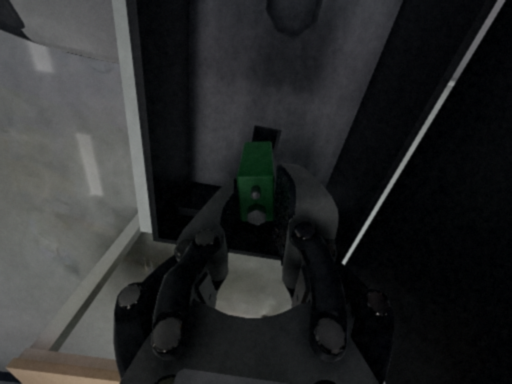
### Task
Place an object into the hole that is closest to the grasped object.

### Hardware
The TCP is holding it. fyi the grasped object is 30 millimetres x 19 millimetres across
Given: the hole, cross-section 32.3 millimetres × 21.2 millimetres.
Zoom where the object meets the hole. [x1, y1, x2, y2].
[200, 90, 340, 230]
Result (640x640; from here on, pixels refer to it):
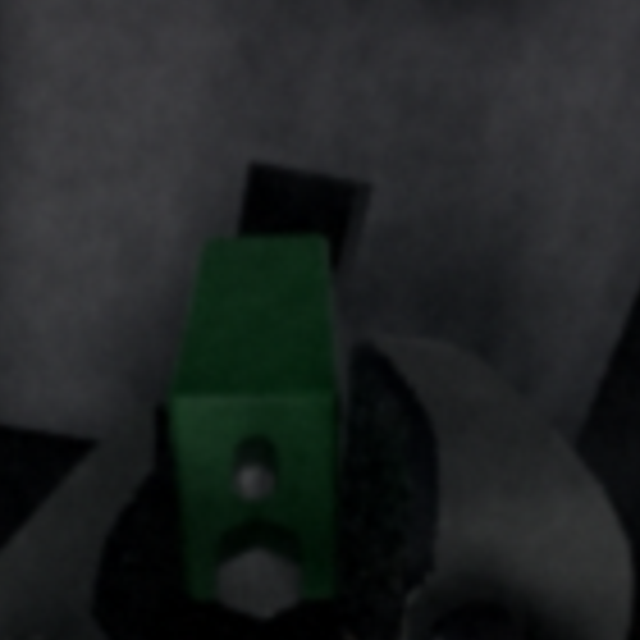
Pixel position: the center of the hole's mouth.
(293, 263)
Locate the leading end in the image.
(267, 325)
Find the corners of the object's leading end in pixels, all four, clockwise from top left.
(201, 235), (327, 232), (327, 407), (213, 409)
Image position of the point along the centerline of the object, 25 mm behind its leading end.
(263, 401)
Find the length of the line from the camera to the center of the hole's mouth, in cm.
17.7 cm
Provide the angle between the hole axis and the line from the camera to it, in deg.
21°
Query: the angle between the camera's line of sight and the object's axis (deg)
25°
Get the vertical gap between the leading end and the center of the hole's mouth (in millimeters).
20.6 mm
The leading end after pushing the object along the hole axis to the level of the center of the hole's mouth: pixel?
(271, 276)
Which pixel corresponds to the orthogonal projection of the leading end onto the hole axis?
(291, 311)
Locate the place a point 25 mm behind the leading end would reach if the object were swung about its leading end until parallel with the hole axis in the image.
(261, 402)
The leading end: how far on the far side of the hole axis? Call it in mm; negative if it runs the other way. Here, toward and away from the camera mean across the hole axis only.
2.6
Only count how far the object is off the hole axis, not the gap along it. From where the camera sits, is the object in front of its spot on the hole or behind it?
behind
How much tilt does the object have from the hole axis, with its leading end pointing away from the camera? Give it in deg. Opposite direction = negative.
0
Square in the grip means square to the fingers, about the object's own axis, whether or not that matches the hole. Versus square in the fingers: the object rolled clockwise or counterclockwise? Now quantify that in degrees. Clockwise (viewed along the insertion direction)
Counterclockwise, 2°
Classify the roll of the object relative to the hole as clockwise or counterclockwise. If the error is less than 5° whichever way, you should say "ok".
Counterclockwise
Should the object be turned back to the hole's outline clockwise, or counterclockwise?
clockwise
